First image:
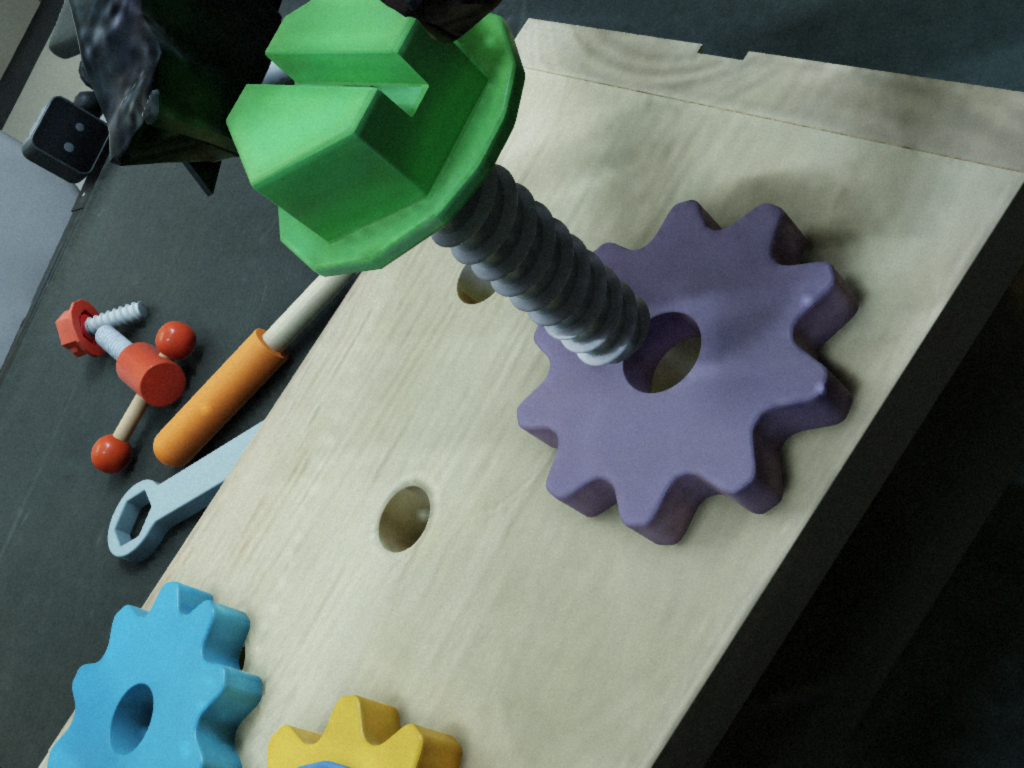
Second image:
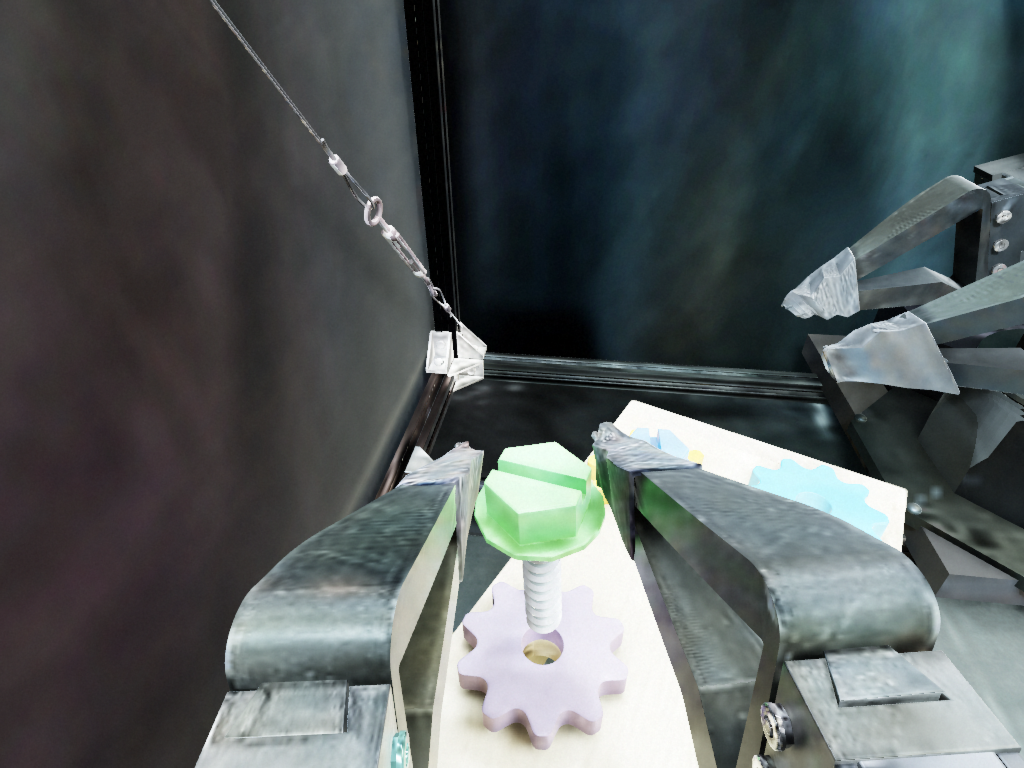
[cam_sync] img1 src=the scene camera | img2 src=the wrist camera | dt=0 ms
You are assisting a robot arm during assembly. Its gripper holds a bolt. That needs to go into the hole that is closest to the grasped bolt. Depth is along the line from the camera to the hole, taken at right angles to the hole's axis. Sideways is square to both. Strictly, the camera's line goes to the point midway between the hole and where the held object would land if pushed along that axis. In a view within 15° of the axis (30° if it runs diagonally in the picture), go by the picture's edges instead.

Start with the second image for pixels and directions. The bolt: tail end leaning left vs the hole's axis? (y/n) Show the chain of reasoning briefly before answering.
Leading end at (543, 618)
50 mm back along its center line: (539, 503)
If it were straight, that would be at (547, 504)
The difference has a component of 8.3 px left
At about 3.88 px/mm, that's 8.3 / 3.88 = 2.1 mm
Its tail end leans asin(2.1 / 50) = 2° that way, so its leading end points right
Answer: yes
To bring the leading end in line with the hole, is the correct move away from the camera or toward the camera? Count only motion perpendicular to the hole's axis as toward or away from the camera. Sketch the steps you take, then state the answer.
The second image: leading end at (543, 618), hole at (542, 644)
The first image: leading end at (617, 329), hole at (660, 351)
Let g be the gap along the axis, d the offset away from the second image's camera, and s the offset to the right in the second image
s ≈ 0.2 mm
In the second image it looks 7.1 mm out along the axis: 0.51 g + 0.86 d = 7.1
In the first image it looks 6.6 mm out along the axis: 0.68 g - 0.46 d + 0.57 s = 6.6
Solving: g = 10.8 mm, d = 1.9 mm
Answer: toward
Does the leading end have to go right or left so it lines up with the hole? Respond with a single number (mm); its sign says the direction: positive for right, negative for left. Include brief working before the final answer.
Leading end at (543, 618), hole at (542, 644)
Gap along the axis ≈ 10.9 mm
Pushed straight in, it lands at (543, 638)
Its miss has a component of 0.6 px right
Scale that way ≈ 3.16 px/mm
Offset = 0.6 / 3.16 = 0.2 mm
Answer: -0.2
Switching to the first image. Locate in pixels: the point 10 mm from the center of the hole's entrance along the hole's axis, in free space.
(624, 320)
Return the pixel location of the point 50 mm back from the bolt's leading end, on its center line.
(379, 118)
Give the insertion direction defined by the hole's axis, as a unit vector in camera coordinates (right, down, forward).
[0.61, 0.42, 0.67]
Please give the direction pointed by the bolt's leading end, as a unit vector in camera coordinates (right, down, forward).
[0.58, 0.41, 0.70]
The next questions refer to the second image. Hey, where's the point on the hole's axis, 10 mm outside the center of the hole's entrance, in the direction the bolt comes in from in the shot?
(543, 625)
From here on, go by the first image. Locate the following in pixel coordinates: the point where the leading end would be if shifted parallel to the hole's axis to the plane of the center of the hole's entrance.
(657, 362)
